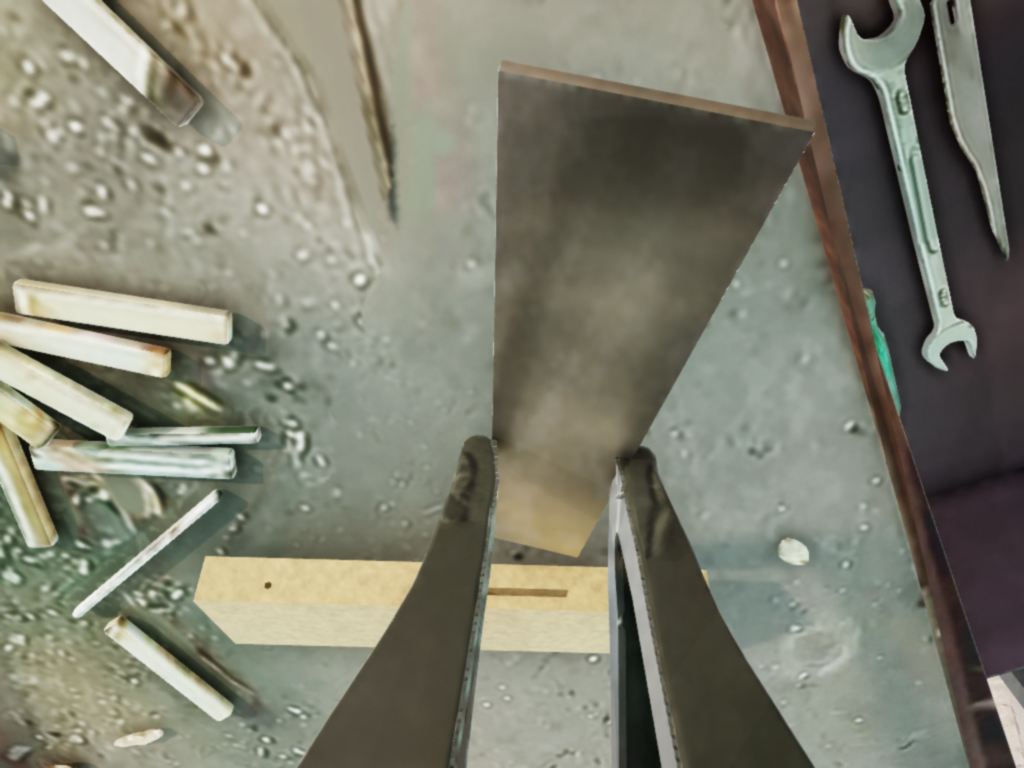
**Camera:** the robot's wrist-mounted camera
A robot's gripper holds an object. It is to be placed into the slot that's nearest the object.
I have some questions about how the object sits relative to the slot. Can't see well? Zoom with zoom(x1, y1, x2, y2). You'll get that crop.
zoom(380, 290, 750, 660)
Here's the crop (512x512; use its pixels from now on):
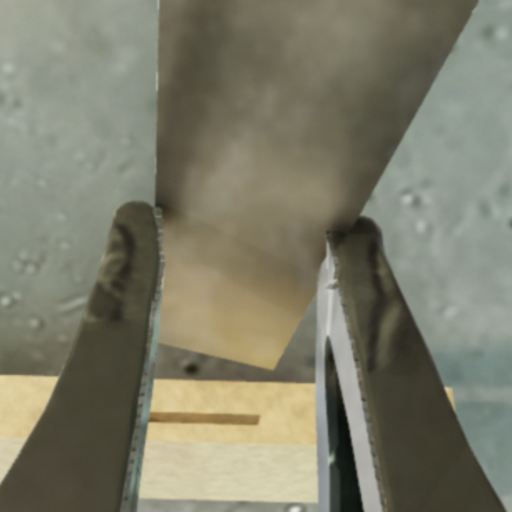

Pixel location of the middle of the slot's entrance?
(197, 418)

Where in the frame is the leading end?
(213, 352)

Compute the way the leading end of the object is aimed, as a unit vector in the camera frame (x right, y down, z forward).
[-0.03, 0.41, 0.91]

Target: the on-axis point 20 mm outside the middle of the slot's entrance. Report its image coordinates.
(202, 378)

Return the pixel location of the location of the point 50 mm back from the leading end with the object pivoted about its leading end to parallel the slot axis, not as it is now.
(231, 217)

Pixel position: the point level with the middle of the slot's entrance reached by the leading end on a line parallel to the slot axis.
(210, 371)

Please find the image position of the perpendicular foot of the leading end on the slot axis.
(199, 400)

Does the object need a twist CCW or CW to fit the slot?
It needs a 12° twist CCW.

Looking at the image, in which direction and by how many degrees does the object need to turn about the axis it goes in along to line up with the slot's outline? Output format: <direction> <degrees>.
counterclockwise 12

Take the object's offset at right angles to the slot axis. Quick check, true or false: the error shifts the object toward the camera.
False

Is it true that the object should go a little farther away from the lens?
No

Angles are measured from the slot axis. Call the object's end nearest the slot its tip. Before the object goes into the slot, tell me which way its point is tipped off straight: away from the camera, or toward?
Away

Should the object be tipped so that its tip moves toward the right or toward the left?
Its tip should move toward the right.

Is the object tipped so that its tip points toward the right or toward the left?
Its tip points toward the left.

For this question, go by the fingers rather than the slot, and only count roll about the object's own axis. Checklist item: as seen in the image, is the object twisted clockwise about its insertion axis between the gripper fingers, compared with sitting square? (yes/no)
Yes

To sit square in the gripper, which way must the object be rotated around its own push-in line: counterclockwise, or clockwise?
It must be rotated counterclockwise, by 9 degrees.

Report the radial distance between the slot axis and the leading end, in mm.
9.6 mm
